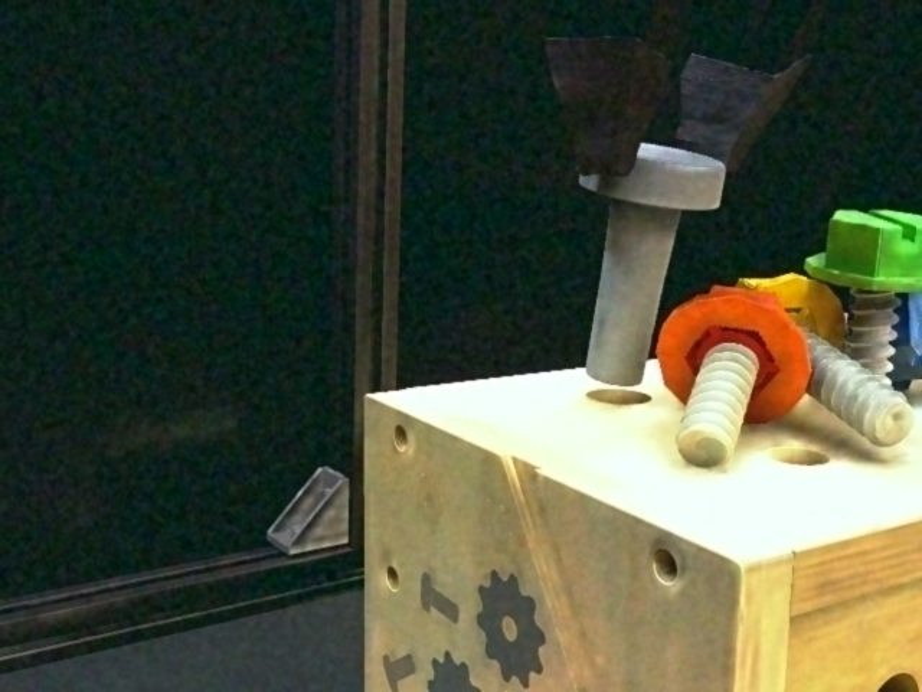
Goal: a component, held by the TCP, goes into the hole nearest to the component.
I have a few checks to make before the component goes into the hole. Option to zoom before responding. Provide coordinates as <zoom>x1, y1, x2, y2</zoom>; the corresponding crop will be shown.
<zoom>480, 170, 780, 470</zoom>
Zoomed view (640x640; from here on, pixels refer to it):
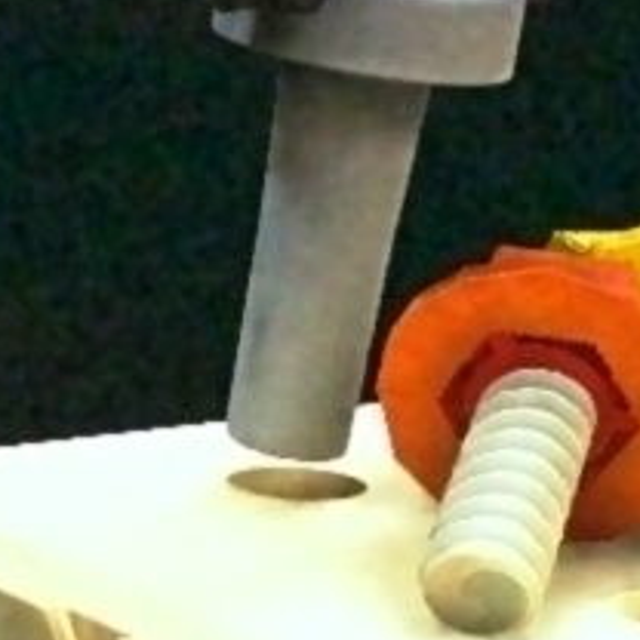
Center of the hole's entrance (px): [297, 482]
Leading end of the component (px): [285, 441]
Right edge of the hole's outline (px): [368, 487]
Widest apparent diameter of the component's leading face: 124 px
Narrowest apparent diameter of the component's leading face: 37 px
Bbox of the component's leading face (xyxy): [224, 420, 346, 463]
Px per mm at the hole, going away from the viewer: 2.0
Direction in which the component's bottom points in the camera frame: [-0.14, 0.95, 0.29]
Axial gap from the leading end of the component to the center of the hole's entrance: 6 mm
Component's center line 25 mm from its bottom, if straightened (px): [299, 223]
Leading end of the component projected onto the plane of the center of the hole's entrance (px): [282, 493]
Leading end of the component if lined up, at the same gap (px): [300, 431]
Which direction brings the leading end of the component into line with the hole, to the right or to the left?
Right
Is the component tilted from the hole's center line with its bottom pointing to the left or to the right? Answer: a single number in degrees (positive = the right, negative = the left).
-7
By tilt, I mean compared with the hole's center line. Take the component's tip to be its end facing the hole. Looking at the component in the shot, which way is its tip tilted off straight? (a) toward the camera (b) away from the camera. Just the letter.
b
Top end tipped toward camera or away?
toward
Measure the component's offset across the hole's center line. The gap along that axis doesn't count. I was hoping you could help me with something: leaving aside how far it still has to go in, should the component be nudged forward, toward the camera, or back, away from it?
back
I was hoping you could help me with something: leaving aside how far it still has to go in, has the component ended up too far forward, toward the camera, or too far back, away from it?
forward
